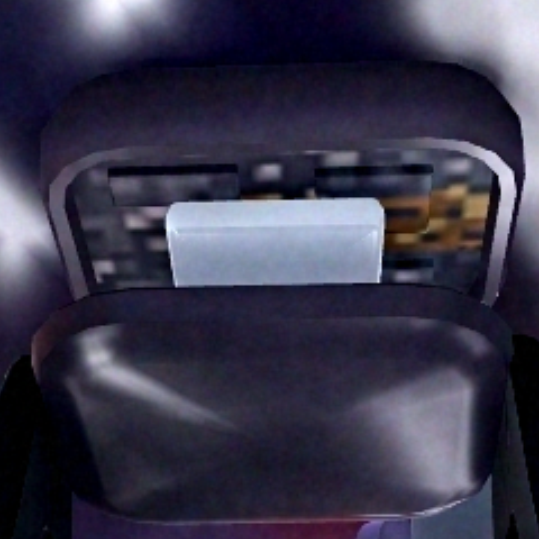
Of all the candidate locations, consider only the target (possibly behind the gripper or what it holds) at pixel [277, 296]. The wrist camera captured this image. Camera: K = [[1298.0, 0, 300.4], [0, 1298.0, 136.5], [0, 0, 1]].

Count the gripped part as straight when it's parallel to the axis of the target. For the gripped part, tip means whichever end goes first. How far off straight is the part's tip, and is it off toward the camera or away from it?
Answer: 6°, away from the camera
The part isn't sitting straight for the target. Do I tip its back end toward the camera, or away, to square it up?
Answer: Away
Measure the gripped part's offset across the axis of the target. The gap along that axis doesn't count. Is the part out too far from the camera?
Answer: Yes
